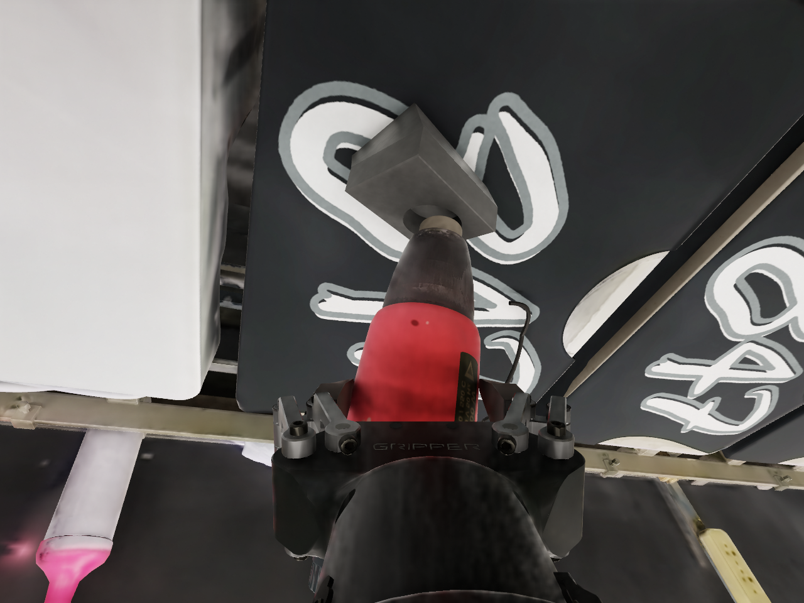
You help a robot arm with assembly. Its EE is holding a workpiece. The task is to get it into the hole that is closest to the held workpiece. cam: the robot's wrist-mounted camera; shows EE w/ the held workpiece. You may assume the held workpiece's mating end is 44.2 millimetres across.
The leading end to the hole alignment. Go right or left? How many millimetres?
7.4 mm left

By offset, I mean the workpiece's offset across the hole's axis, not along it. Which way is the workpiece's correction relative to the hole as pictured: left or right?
Left

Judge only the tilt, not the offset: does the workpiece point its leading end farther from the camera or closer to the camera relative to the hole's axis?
Farther

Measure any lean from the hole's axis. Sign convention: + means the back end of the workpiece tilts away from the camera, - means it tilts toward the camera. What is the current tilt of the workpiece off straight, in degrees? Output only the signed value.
-7

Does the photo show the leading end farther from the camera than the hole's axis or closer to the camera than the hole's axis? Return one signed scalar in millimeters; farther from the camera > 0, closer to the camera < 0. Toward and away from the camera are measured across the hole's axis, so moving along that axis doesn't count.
-9.1

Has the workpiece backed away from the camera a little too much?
No

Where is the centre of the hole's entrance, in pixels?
[432, 223]

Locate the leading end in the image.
[440, 229]

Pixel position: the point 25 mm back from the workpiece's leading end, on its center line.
[436, 256]

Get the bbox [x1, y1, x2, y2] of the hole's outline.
[402, 205, 461, 239]

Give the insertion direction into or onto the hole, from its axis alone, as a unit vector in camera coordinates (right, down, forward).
[0.17, -0.92, 0.37]

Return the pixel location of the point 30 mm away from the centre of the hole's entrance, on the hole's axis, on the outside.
[426, 256]

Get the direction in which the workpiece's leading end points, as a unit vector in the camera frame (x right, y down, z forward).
[0.17, -0.87, 0.47]

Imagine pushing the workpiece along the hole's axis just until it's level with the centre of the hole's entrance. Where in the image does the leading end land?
[442, 218]

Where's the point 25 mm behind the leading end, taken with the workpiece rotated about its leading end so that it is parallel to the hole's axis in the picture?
[436, 258]
